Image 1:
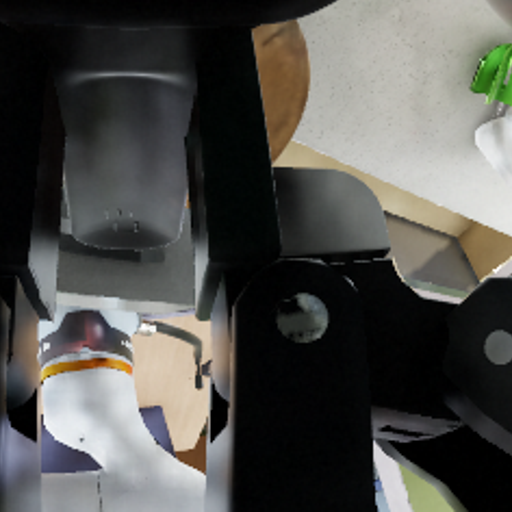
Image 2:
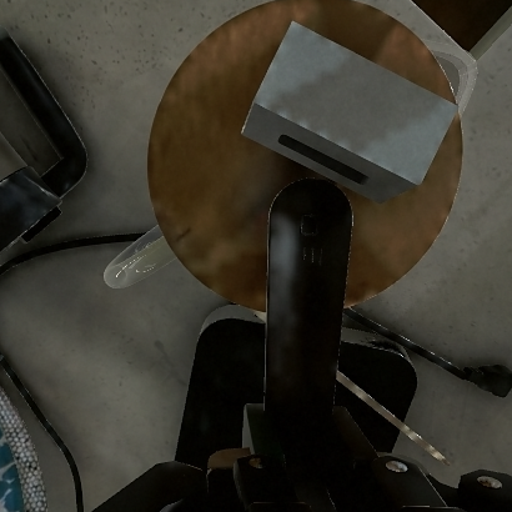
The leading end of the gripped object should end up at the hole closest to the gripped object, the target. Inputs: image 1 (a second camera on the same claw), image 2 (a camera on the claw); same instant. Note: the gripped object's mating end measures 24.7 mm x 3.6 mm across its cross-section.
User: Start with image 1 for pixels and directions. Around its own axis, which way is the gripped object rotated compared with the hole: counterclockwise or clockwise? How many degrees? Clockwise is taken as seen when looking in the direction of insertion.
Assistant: Counterclockwise, 1.1°
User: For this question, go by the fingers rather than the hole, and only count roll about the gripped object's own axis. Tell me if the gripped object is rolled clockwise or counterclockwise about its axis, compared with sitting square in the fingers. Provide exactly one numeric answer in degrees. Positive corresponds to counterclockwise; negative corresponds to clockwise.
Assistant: -0.9
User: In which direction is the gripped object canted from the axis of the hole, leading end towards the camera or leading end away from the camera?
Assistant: Away
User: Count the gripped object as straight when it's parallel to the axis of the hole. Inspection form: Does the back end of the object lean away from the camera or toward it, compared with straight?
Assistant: The back end leans 19.4° toward the camera.
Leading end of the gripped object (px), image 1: (125, 243)
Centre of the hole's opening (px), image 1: (112, 242)
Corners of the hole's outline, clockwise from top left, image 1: (58, 217), (165, 233), (165, 265), (55, 251)
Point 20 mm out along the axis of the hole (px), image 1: (146, 226)
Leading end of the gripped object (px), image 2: (313, 178)
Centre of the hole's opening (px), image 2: (323, 160)
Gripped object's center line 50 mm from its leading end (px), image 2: (301, 347)
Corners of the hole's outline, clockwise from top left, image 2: (282, 132), (373, 179), (363, 185), (276, 142)
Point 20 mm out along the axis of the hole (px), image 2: (294, 220)
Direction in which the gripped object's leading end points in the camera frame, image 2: [0.06, -1.00, -0.05]
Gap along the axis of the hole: 6.9 mm
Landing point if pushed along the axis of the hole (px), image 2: (323, 157)
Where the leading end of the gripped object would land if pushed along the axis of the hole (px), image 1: (114, 248)
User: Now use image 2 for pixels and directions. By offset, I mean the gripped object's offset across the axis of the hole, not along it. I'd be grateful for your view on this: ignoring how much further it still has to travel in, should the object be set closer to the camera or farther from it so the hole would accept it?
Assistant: farther
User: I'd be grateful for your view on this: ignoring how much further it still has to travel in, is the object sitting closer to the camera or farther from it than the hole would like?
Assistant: closer
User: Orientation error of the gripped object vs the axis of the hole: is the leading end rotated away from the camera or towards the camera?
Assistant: Towards
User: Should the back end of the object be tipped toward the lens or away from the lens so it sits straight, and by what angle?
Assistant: Toward the lens, 4.7°
